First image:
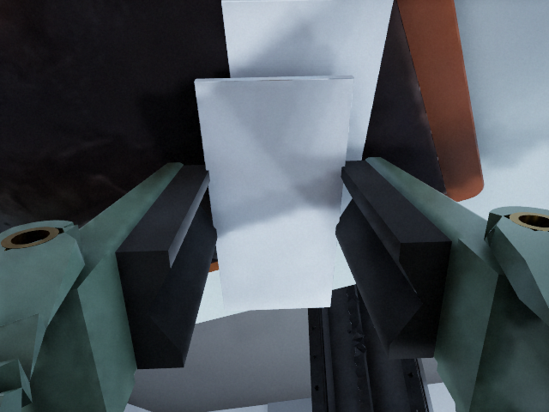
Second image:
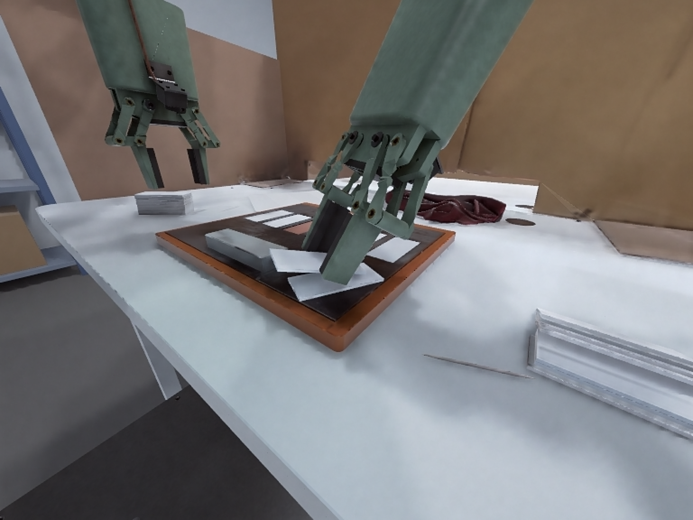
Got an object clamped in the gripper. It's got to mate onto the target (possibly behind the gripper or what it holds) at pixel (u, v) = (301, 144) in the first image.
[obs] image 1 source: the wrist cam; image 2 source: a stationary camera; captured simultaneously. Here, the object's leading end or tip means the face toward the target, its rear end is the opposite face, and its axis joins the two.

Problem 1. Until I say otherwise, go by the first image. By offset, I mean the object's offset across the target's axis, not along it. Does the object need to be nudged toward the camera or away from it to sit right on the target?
Toward it
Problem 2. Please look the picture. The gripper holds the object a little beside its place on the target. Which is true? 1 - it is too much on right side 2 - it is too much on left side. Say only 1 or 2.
2
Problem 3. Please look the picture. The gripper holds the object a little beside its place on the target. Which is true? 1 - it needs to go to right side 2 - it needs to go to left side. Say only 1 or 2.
1
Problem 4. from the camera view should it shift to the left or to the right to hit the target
to the right
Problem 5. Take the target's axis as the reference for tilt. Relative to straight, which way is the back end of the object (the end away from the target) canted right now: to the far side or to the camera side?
Camera side
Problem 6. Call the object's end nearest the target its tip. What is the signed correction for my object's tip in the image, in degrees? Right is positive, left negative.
4°
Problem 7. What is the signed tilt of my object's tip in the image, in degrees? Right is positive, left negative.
-4°
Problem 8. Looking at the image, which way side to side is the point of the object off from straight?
Left
